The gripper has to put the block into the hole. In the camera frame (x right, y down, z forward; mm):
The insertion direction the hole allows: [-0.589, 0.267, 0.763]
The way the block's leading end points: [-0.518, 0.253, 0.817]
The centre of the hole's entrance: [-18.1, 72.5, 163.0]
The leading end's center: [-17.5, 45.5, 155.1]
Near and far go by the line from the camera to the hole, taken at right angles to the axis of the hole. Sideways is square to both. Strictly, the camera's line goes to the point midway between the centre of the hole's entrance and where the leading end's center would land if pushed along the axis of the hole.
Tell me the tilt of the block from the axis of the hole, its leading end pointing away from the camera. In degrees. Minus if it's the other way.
5
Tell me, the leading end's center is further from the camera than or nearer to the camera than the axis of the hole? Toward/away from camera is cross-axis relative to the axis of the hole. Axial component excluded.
Nearer
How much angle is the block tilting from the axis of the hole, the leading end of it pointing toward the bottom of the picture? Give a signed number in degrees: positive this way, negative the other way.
-2
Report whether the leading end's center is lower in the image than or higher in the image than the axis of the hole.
Higher
